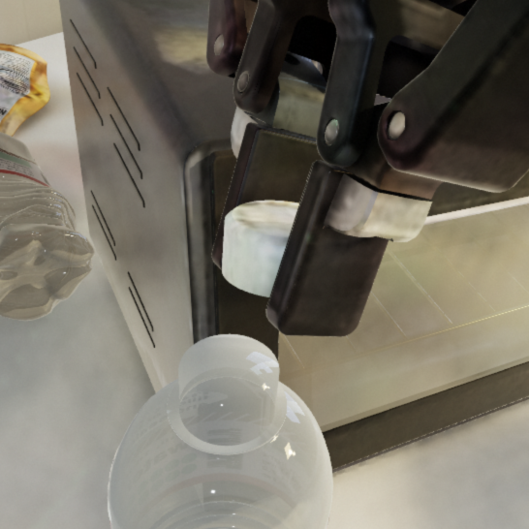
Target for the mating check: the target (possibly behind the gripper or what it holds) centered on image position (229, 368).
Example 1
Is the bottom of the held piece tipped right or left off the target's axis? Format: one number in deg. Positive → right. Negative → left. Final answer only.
0
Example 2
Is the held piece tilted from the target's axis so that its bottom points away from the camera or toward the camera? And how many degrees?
toward, 15°
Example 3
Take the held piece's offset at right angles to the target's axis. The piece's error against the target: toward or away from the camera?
Away
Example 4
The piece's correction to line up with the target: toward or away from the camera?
Toward
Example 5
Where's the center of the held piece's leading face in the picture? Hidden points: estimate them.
(279, 273)
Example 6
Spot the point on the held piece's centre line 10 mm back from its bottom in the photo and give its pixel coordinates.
(283, 234)
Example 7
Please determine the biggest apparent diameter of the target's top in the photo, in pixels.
101 px
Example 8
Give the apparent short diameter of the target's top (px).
74 px
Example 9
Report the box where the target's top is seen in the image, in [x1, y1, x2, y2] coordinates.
[178, 333, 279, 407]
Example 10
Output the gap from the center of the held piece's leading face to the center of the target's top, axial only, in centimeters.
2.05 cm
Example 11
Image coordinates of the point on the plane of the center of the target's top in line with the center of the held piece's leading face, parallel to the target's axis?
(273, 334)
